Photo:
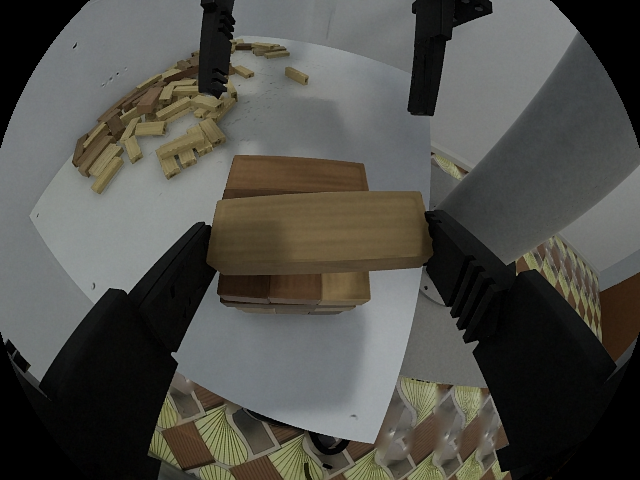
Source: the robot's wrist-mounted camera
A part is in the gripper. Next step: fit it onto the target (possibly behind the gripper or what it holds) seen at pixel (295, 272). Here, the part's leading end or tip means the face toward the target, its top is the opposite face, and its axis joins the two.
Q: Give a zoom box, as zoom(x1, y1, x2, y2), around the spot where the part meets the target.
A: zoom(170, 80, 490, 400)
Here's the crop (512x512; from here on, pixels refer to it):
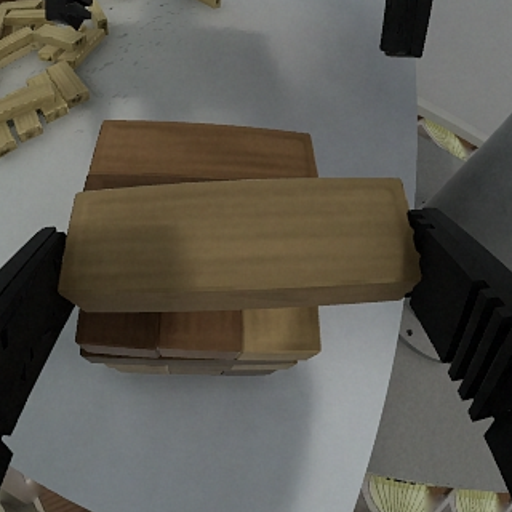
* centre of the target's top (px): [201, 307]
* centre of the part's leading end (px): [240, 259]
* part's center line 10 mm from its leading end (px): [238, 237]
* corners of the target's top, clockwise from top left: [161, 266], [242, 270], [243, 351], [156, 348]
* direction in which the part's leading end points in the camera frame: [0.04, 0.41, 0.91]
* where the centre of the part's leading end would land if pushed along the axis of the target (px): [227, 298]
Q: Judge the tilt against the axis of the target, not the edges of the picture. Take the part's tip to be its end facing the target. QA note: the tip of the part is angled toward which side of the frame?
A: Right
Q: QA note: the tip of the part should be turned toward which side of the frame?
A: Left
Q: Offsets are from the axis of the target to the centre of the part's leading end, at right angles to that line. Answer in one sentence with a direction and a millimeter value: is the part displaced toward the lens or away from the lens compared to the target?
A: It is displaced 4.3 mm away from the lens.
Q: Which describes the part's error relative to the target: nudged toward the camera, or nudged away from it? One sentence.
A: It's nudged away from the camera.
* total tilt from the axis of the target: 11 degrees
